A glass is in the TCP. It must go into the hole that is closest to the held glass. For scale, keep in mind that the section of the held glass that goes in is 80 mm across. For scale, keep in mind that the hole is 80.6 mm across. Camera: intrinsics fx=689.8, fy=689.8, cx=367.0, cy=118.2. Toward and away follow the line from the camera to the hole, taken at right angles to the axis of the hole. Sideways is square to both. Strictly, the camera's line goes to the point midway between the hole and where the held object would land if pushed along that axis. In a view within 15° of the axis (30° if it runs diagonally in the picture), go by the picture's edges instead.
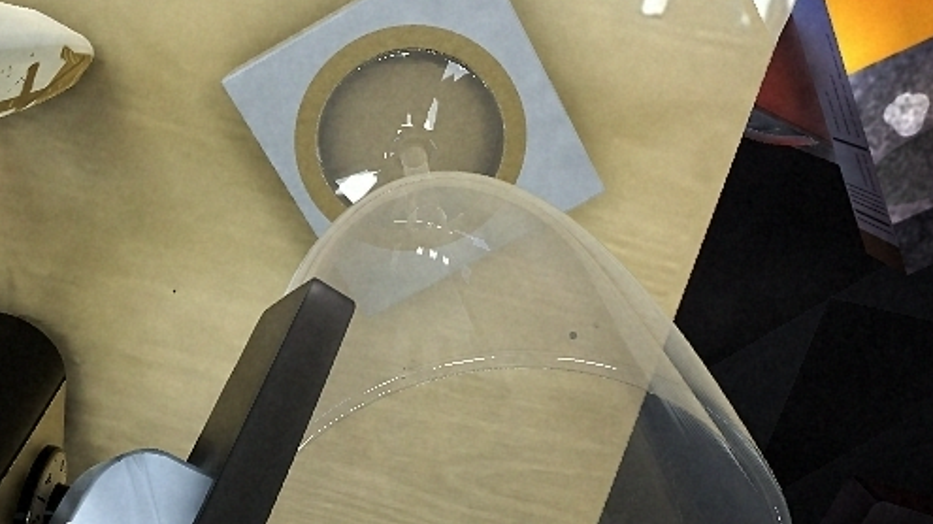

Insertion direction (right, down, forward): [-0.04, -0.21, 0.98]
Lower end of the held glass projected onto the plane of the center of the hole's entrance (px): (409, 139)
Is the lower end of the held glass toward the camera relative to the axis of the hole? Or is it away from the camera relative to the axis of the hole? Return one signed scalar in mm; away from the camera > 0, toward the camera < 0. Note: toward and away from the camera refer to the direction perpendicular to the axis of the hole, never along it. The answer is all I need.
-1.3
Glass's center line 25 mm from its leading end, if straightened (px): (417, 158)
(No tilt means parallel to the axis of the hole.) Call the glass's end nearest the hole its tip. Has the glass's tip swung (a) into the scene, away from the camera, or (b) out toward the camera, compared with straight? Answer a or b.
b
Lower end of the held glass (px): (410, 142)
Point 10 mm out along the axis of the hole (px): (413, 147)
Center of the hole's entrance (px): (411, 141)
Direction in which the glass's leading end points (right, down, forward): [0.00, -0.27, 0.96]
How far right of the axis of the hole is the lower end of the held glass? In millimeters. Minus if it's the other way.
-0.4
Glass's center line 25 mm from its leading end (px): (414, 162)
